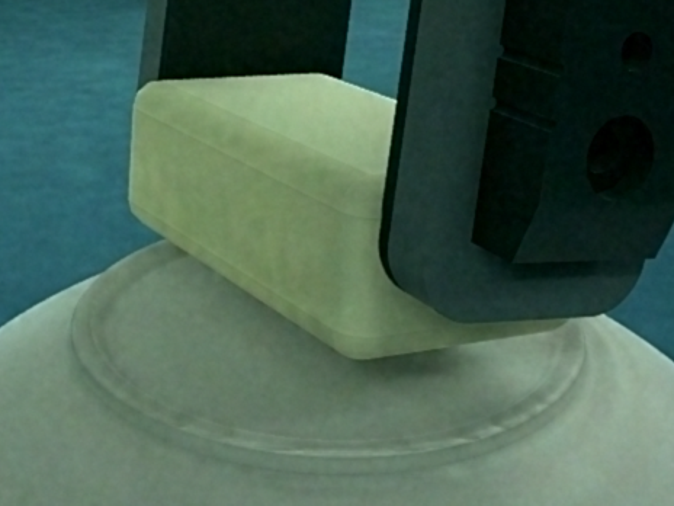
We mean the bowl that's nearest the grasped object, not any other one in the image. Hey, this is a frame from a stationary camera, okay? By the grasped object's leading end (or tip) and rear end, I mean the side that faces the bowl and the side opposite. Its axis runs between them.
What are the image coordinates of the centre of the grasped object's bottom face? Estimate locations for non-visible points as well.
(330, 272)

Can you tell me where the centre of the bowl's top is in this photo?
(325, 322)

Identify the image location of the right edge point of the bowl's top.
(588, 333)

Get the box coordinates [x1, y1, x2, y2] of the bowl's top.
[70, 221, 591, 467]

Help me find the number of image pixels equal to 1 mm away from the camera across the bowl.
4.8

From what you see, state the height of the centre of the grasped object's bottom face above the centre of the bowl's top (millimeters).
5.3

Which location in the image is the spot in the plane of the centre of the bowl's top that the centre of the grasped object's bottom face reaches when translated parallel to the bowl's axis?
(329, 323)

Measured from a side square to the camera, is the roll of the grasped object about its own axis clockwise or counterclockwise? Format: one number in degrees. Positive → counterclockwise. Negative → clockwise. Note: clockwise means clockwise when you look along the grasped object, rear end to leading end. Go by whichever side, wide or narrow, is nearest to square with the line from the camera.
35

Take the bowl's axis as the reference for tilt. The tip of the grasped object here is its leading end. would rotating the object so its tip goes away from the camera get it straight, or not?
yes

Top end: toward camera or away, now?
away

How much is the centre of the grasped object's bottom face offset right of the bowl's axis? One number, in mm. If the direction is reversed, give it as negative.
0.4

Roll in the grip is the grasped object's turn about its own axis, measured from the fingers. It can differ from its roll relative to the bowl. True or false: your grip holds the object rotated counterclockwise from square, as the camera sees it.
True

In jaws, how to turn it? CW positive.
+3°
